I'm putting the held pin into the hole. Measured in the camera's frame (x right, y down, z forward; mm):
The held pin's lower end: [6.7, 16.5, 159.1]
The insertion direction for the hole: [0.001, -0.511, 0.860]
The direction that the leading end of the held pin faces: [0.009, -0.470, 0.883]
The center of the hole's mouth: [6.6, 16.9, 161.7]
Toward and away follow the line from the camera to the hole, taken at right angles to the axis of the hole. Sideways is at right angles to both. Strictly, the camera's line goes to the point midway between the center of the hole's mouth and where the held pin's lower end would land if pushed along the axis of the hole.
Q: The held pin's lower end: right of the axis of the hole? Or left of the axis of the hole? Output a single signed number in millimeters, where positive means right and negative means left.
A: 0.2
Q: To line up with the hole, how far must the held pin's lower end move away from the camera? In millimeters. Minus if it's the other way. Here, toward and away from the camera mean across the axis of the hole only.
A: 1.7
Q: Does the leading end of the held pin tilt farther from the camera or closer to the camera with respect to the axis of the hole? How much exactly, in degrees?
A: Farther, 3 degrees
